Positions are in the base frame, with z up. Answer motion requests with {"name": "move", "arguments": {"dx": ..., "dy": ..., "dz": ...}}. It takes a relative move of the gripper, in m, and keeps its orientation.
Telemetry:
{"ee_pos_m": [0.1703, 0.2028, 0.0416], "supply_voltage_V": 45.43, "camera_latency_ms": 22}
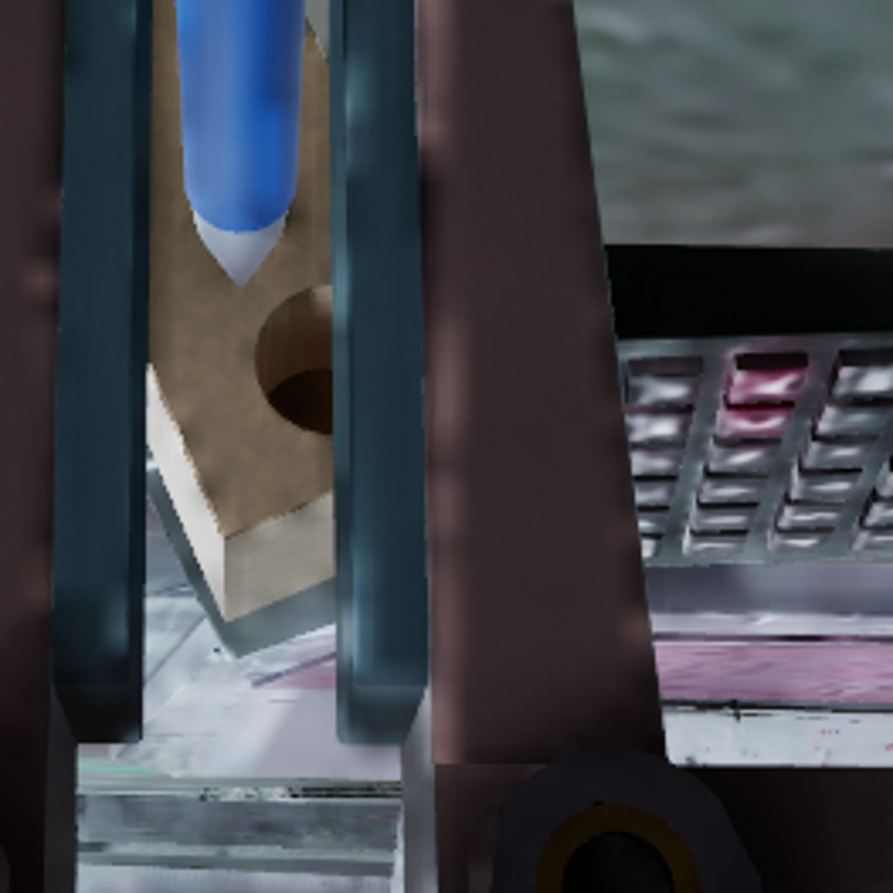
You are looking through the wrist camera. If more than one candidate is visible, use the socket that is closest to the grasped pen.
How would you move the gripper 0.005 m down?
{"name": "move", "arguments": {"dx": 0.0000, "dy": 0.0000, "dz": -0.0050}}
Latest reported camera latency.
22 ms
